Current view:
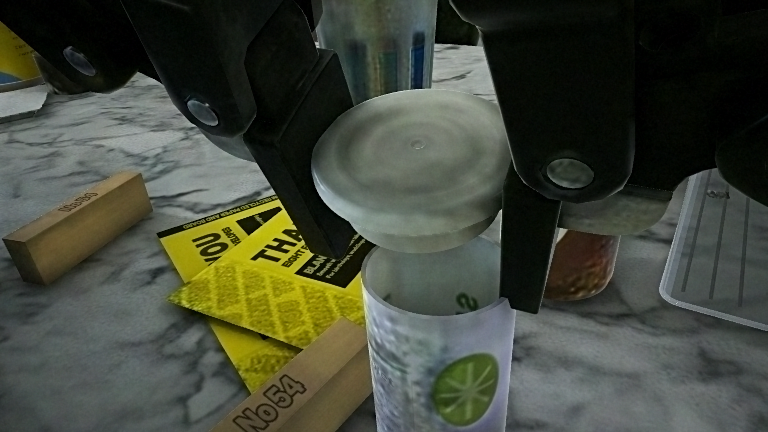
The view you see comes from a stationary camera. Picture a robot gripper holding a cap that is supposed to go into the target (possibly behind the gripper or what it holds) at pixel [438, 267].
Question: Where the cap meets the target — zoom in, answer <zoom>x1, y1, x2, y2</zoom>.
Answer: <zoom>250, 80, 560, 390</zoom>
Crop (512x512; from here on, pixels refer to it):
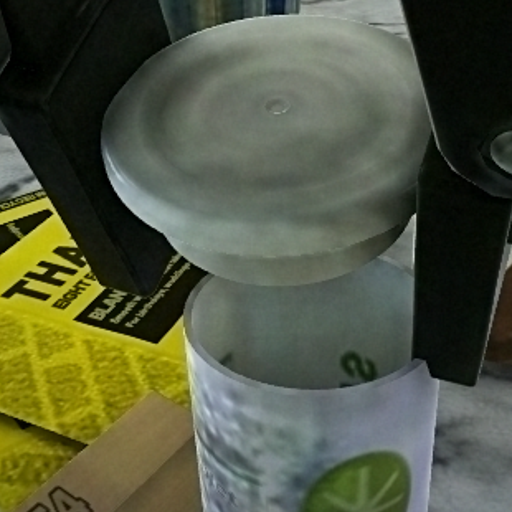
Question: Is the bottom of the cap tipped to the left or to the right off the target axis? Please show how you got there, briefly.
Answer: Bottom at [283, 189]
10 mm back along its center line: [278, 112]
If it were straight, that would be at [281, 100]
The difference has a component of 3.0 px to the left
At about 10.15 px/mm, that's 3.0 / 10.15 = 0.3 mm
Its top leans asin(0.3 / 10) = 2° that way, so its bottom points to the right
=> Right
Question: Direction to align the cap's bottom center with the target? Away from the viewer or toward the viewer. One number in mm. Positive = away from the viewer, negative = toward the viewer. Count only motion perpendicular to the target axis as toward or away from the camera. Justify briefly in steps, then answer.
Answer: Bottom at [283, 189], target at [311, 309]
Gap along the axis ≈ 15.9 mm
Pushed straight in, it lands at [286, 311]
Its miss has a component of 1.6 px toward the viewer
Scale that way ≈ 5.09 px/mm
Offset = 1.6 / 5.09 = 0.3 mm
=> 0.3
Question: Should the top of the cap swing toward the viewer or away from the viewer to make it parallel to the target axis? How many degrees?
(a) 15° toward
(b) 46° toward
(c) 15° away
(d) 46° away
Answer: c
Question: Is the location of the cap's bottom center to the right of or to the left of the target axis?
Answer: Left
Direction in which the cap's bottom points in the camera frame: [0.10, 0.71, 0.69]
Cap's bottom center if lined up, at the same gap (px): [311, 187]
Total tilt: 15°
